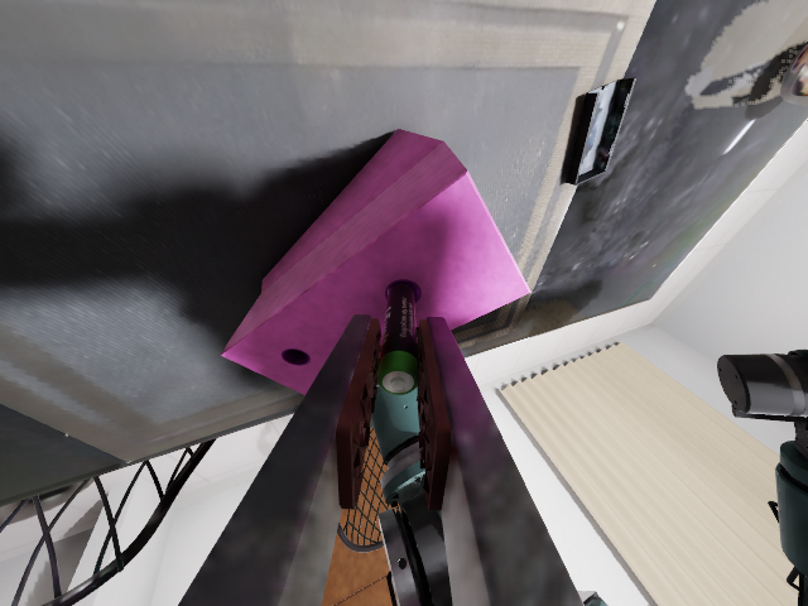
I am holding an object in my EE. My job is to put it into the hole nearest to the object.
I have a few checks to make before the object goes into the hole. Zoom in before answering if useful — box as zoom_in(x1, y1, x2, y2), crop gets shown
zoom_in(310, 220, 470, 380)
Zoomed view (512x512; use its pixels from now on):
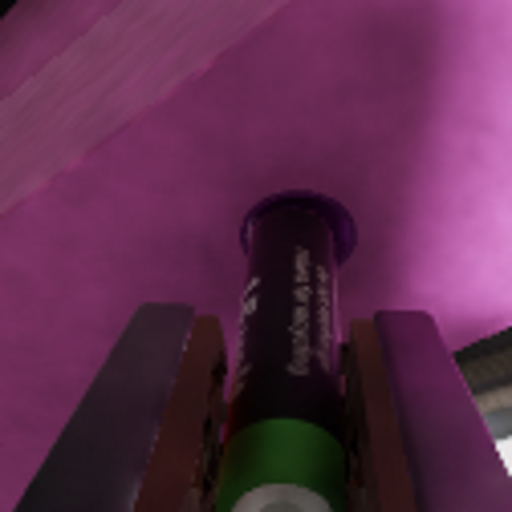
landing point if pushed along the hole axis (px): (291, 227)
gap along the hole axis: 3 mm
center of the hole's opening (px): (298, 237)
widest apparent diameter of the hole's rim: 103 px
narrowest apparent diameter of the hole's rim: 78 px
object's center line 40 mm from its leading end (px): (283, 488)
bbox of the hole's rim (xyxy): [247, 196, 349, 274]
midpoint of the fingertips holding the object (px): (282, 396)
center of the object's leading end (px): (291, 242)
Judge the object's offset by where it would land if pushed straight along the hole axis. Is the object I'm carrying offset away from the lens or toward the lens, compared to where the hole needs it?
It's offset toward the lens.
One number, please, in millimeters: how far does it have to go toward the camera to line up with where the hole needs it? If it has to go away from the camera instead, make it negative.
-2 mm
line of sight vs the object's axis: 29.2°
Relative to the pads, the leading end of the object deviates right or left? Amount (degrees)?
0.0°
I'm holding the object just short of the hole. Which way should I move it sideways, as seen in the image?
Right.
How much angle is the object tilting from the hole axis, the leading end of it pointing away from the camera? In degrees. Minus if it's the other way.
10.7
